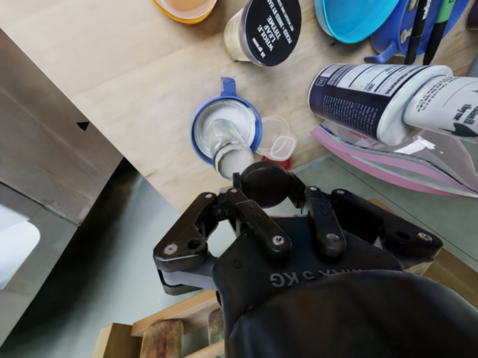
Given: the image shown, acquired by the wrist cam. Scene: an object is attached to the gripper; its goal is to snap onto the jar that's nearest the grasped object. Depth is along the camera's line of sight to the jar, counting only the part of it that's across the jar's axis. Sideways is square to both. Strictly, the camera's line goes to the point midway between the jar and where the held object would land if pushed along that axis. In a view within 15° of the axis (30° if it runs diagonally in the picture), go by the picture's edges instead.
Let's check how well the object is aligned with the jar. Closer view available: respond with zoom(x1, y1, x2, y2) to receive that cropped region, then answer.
zoom(180, 120, 300, 240)
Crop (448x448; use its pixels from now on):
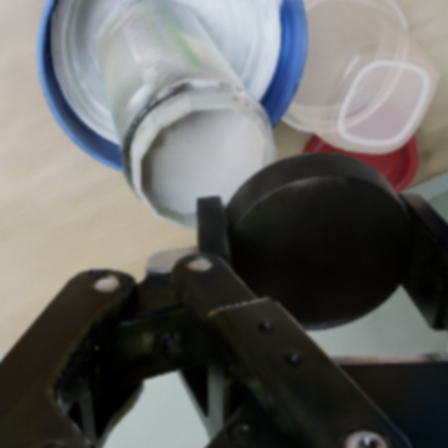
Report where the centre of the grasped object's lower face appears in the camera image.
[309, 234]
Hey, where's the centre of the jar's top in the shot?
[207, 170]
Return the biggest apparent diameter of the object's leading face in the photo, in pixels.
186
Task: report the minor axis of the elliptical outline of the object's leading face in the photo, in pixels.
148
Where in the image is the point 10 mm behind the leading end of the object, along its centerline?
[317, 256]
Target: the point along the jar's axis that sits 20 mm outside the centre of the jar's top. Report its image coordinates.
[225, 207]
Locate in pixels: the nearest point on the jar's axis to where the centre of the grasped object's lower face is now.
[236, 231]
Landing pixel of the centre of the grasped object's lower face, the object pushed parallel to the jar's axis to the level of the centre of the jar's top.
[272, 175]
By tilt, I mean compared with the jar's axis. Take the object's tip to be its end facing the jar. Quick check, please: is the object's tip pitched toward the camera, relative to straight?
No
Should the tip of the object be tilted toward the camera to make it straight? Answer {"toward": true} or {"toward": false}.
{"toward": true}
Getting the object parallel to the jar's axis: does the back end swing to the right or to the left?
Right
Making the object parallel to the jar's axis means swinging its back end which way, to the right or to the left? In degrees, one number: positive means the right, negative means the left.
+9
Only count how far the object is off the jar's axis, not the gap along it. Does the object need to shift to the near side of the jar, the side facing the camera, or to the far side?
near
